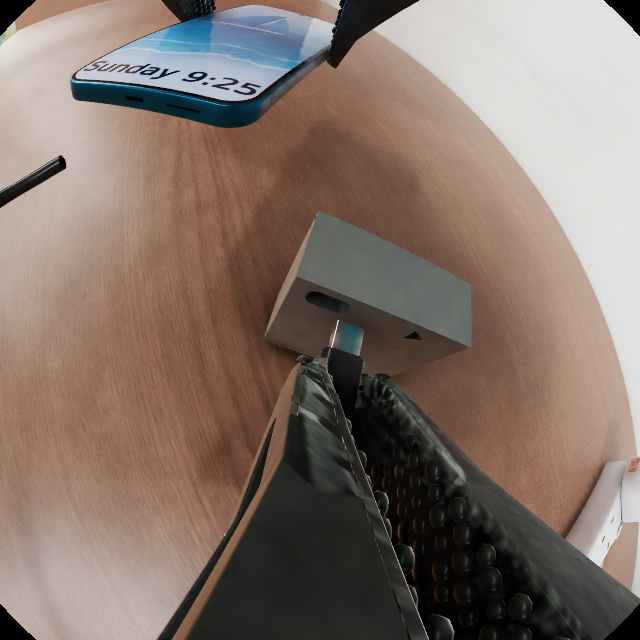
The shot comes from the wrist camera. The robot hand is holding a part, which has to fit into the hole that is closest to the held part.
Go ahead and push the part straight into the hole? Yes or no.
No. Swing the part's tail end 2° to the near side, pivoting on its leading end. Shift the part 6.6 mm left and 2.8 mm to the near side. Then push it straight in.
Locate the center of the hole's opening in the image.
[328, 303]
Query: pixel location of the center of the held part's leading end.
[349, 325]
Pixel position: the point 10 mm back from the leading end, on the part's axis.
[341, 362]
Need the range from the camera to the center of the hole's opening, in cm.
7.5 cm
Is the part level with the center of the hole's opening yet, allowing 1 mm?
No
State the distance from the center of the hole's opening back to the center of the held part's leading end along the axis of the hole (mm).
3.4
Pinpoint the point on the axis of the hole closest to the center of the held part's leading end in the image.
[325, 314]
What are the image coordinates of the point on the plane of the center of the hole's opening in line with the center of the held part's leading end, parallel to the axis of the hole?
[352, 313]
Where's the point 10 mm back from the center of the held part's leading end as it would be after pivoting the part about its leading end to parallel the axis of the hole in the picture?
[341, 361]
